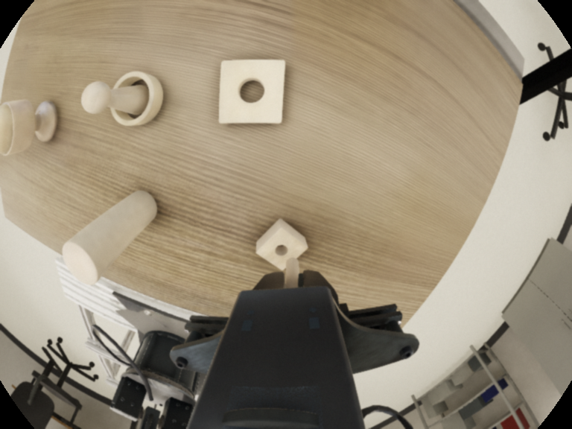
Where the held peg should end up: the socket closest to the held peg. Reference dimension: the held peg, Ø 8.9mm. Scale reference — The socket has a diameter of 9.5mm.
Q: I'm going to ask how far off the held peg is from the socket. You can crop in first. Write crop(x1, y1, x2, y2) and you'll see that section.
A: crop(220, 220, 320, 320)
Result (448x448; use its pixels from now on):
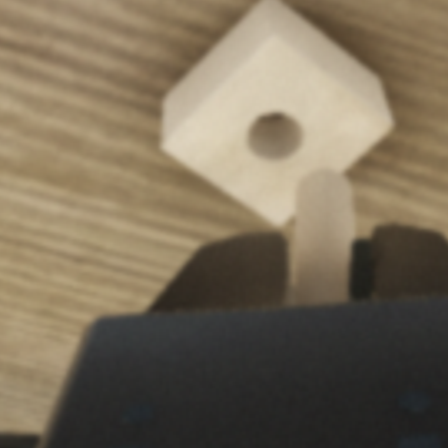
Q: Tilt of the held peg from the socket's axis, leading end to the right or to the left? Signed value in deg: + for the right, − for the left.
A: 5
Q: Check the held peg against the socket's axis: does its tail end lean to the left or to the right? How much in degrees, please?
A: left, 5°
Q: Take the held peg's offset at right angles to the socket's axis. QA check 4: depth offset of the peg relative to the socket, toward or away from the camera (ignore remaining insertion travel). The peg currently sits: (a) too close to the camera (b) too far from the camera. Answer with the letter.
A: a
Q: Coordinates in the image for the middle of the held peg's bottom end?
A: [323, 189]
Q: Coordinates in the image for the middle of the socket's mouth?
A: [275, 138]
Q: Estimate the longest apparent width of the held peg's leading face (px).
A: 56 px
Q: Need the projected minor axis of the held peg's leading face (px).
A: 45 px
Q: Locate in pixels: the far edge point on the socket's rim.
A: [278, 161]
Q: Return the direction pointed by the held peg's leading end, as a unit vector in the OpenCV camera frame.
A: [0.01, -0.40, 0.92]
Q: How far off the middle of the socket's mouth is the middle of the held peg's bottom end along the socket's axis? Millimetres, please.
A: 19 mm
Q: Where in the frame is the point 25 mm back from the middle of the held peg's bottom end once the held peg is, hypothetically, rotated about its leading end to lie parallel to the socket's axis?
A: [342, 292]
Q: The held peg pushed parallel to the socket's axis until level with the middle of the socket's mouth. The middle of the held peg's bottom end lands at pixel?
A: [312, 126]
